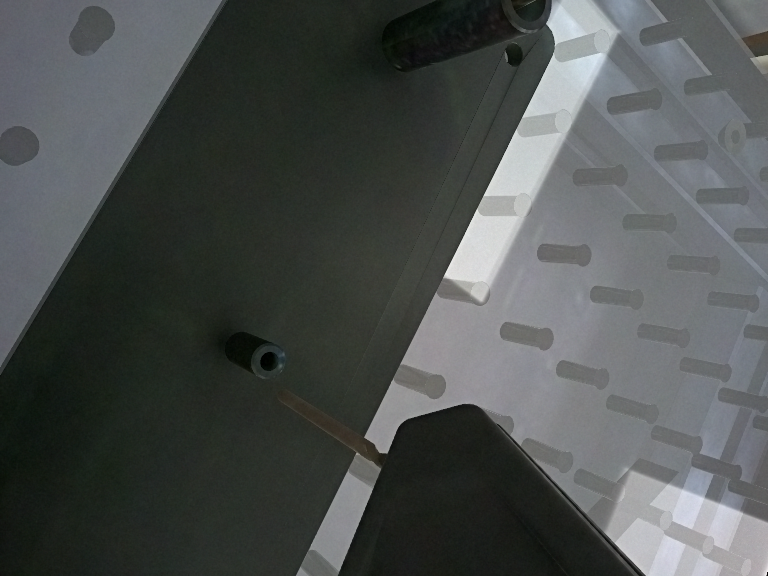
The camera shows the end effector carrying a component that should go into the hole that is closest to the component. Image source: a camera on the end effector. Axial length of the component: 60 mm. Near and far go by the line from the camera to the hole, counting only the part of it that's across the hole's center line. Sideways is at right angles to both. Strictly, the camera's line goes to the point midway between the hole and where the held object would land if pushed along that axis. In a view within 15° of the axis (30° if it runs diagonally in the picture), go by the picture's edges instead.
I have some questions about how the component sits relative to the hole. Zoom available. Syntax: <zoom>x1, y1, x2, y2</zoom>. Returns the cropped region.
<zoom>220, 340, 370, 490</zoom>
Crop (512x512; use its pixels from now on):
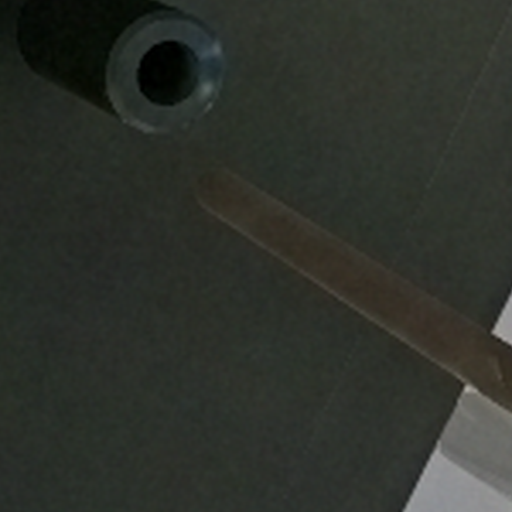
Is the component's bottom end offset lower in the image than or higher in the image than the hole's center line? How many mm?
4 mm lower
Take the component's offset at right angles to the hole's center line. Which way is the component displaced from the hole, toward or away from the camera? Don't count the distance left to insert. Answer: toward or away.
away
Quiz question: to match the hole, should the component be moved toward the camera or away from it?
Toward it
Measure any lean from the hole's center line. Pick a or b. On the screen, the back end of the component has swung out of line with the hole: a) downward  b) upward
a
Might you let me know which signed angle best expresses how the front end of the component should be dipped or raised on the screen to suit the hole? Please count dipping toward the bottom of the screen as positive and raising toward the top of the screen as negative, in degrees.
+2°
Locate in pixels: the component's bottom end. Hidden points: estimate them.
[214, 187]
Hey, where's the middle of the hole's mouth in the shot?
[168, 73]
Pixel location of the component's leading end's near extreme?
[196, 178]
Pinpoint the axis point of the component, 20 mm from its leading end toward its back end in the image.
[389, 301]
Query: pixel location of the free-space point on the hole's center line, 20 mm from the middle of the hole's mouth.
[337, 152]
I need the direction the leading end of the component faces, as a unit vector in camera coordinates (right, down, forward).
[-0.51, -0.12, 0.85]
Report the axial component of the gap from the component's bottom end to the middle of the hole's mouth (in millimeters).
2
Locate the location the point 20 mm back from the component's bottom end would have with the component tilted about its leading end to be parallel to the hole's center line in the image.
[390, 284]
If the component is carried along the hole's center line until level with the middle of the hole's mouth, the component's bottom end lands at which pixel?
[202, 181]
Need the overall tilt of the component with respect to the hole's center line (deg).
2
